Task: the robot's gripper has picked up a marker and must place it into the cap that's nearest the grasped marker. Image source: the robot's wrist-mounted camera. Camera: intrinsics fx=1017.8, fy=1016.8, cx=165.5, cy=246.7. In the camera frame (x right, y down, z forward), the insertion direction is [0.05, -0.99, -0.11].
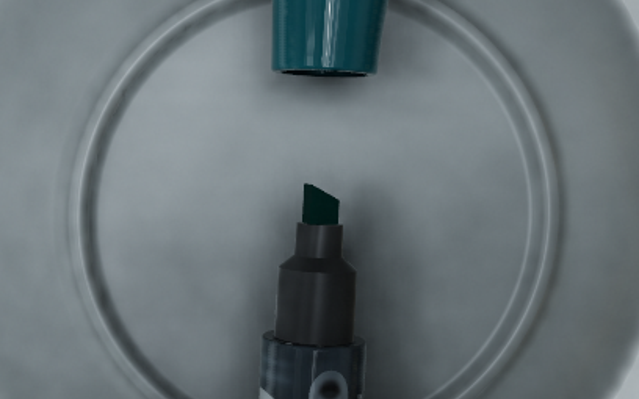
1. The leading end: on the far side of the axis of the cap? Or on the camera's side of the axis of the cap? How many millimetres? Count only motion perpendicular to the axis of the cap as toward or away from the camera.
Unclear from this view: probably between 6.0 mm to the camera's side and 9.0 mm to the far side. I'd look again from closer, or from another side.
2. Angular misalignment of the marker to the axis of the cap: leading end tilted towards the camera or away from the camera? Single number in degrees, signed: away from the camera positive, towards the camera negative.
0
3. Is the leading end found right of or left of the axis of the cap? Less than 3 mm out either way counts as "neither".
neither
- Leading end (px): x=317, y=184
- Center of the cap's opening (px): x=323, y=73
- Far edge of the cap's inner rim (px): x=323, y=76
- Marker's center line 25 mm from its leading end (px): x=308, y=342
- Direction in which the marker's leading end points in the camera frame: [0.04, -0.99, -0.10]
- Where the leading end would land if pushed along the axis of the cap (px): x=324, y=72
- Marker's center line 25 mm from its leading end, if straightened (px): x=307, y=342
